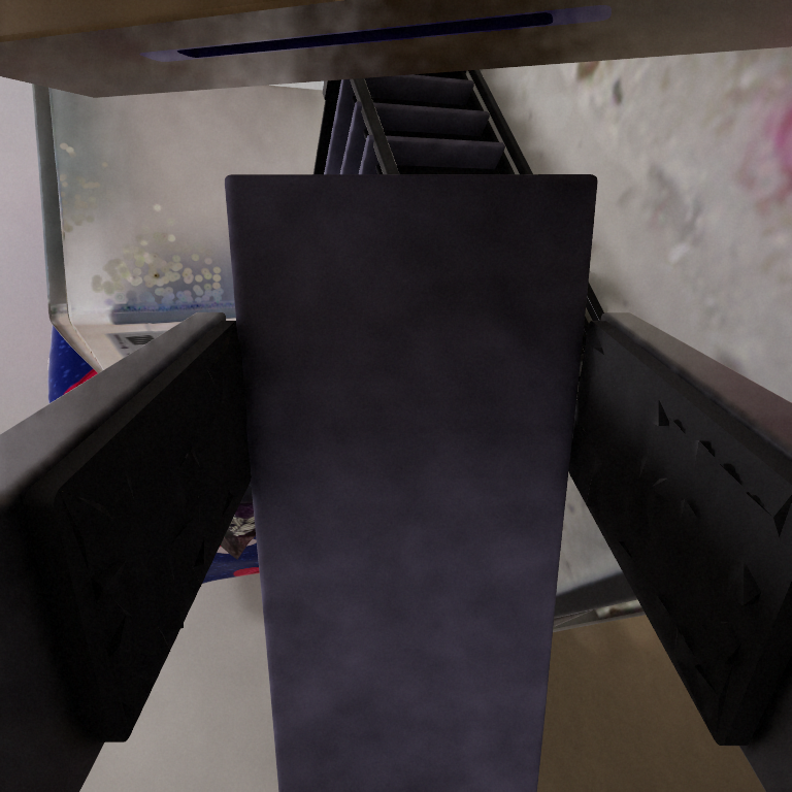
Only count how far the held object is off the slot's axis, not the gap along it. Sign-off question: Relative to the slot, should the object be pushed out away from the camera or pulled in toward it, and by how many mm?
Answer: Out away from the camera, 2.4 mm
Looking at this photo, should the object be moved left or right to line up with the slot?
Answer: It should be moved left.
